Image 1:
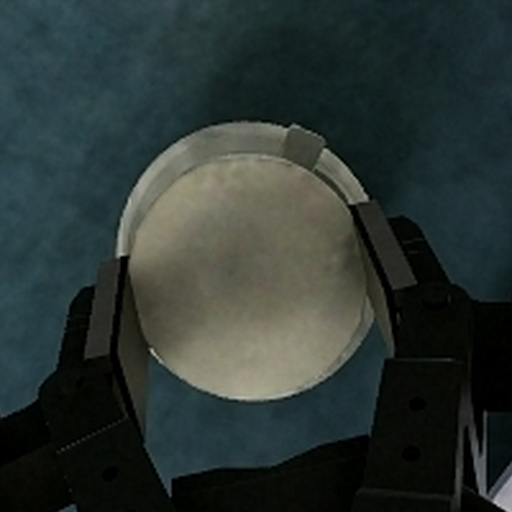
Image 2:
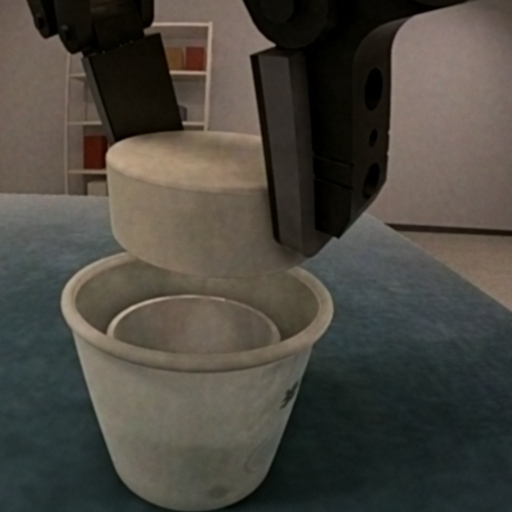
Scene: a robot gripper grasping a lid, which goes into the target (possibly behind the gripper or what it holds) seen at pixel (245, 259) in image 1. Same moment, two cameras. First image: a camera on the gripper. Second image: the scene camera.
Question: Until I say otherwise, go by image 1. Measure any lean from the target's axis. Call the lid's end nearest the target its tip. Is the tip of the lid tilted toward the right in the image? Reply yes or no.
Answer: no
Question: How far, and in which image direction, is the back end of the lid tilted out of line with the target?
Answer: 9.6° to the right
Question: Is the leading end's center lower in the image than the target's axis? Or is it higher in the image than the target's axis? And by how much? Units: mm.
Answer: 3.3 mm higher
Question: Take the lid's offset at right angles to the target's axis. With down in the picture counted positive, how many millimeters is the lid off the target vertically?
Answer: -3.3 mm
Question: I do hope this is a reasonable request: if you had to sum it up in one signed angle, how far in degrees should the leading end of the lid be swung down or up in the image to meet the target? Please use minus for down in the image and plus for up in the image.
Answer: -4.0°
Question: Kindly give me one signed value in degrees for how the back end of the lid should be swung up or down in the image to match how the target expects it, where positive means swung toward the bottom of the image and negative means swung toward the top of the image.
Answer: -4.0°
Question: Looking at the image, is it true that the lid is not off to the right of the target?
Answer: No
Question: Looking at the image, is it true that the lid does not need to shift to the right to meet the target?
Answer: Yes
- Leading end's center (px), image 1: (247, 257)
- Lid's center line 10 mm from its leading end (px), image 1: (247, 267)
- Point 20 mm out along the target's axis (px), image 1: (232, 272)
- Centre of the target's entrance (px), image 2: (197, 284)
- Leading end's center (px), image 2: (216, 223)
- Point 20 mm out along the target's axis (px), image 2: (199, 212)
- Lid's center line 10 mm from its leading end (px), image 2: (219, 186)
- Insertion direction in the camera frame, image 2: [-0.04, 0.97, 0.25]
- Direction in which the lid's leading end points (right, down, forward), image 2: [-0.07, 0.91, 0.41]
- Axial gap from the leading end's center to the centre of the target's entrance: 17.6 mm
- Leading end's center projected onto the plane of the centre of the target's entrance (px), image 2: (213, 286)
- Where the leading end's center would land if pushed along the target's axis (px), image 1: (257, 247)
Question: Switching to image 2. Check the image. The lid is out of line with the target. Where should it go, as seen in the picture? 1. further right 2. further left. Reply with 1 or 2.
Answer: 2
